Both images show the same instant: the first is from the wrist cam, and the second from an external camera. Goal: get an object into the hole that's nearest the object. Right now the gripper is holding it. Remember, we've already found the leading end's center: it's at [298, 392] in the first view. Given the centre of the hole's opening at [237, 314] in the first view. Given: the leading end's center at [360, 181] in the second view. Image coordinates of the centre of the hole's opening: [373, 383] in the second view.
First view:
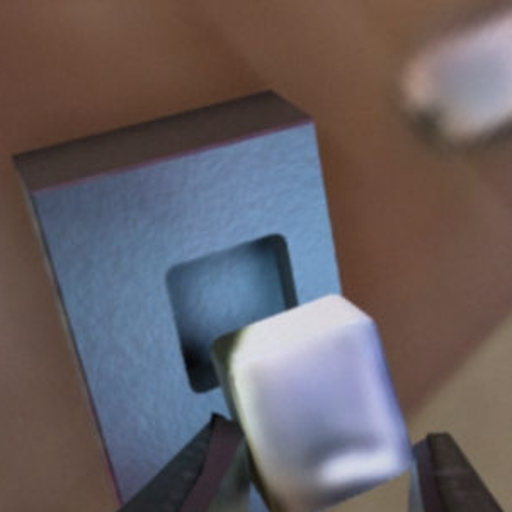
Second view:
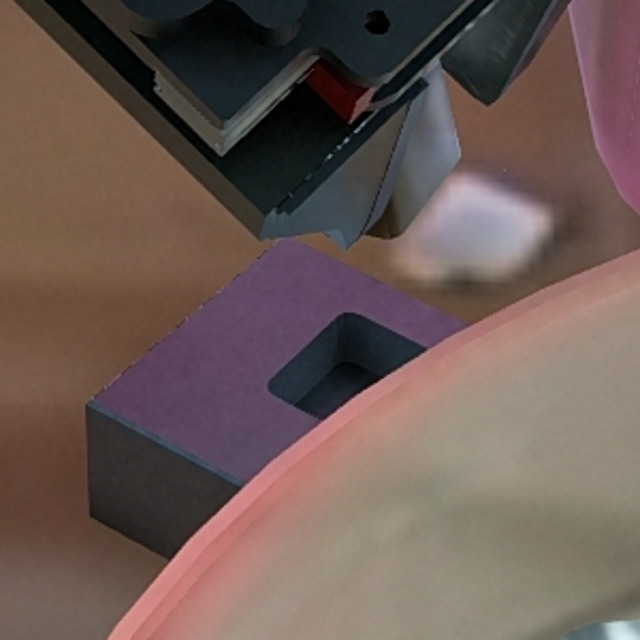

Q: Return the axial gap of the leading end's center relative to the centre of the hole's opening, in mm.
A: 33.4
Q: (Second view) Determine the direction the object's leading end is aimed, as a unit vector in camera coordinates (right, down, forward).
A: [0.16, 0.77, 0.62]
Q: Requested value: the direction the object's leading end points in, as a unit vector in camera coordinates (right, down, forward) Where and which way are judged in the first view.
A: [-0.26, -0.20, 0.94]
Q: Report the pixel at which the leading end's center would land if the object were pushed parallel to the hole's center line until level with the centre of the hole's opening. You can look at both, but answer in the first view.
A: [228, 301]
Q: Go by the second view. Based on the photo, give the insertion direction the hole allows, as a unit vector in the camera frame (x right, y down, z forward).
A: [-0.06, 0.73, 0.68]
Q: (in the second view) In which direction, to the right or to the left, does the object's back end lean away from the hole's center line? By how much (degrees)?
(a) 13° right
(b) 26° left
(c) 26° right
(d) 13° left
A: d
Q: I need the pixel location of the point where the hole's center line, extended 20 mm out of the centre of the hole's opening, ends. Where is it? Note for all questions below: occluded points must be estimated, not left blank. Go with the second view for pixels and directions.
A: [379, 268]
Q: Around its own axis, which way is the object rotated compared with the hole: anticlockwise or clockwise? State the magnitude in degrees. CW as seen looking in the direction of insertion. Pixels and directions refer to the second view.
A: 3° anticlockwise
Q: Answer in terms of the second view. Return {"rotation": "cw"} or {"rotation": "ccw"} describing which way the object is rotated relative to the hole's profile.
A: {"rotation": "ccw"}
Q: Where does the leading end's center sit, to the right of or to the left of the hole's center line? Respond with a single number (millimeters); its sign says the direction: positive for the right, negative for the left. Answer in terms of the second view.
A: -2.9
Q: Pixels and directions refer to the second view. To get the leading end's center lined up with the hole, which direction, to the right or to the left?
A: right
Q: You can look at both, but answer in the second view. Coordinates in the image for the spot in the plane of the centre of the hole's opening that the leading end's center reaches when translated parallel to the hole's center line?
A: [352, 379]
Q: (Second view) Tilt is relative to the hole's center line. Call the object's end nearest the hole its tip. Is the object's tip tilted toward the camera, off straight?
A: Yes.
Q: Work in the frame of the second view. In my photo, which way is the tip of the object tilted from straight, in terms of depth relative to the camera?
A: Toward the camera
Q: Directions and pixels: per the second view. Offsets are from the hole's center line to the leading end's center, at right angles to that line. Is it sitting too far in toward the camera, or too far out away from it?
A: Too far out away from it
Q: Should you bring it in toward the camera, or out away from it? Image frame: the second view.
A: In toward the camera
